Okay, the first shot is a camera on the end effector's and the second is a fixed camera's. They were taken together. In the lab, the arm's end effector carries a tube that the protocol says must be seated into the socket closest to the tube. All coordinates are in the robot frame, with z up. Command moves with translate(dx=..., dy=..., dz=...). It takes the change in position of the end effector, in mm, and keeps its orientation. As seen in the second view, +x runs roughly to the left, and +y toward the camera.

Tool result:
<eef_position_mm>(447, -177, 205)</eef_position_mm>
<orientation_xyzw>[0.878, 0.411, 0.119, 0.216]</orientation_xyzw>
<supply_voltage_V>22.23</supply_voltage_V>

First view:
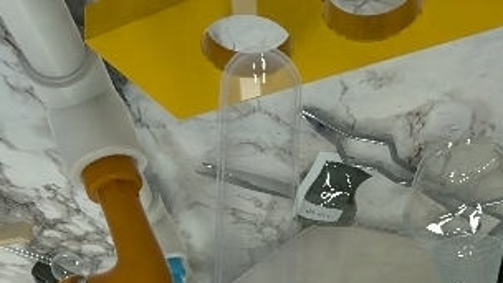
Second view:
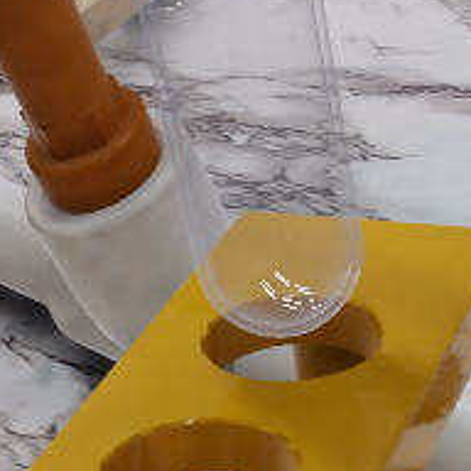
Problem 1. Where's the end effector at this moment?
(447, -177, 205)
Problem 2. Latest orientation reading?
[0.878, 0.411, 0.119, 0.216]
